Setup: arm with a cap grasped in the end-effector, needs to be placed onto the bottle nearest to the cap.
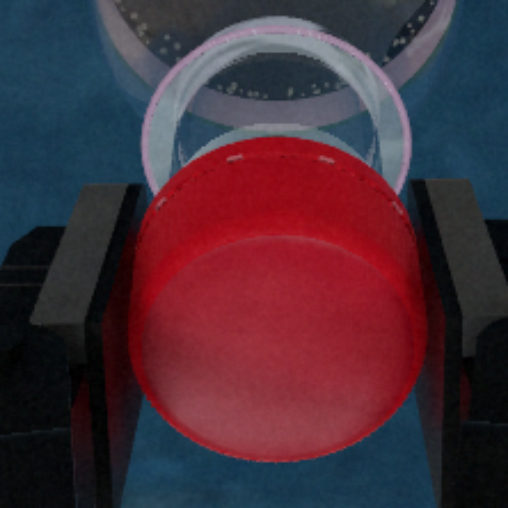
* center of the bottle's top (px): [276, 220]
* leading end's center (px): [276, 260]
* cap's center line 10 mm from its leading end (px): [277, 312]
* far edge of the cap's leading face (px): [276, 374]
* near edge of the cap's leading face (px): [277, 135]
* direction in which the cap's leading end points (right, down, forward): [-0.03, -0.44, 0.90]
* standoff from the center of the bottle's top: 5 mm
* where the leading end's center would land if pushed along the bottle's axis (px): [276, 234]
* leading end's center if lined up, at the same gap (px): [276, 246]

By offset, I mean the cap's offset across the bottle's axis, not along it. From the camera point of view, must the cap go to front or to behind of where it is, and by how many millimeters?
To front, 2 mm

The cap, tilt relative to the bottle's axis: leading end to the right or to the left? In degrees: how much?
left, 0.7 degrees

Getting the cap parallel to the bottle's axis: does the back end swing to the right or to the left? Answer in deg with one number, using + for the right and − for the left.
-0.7
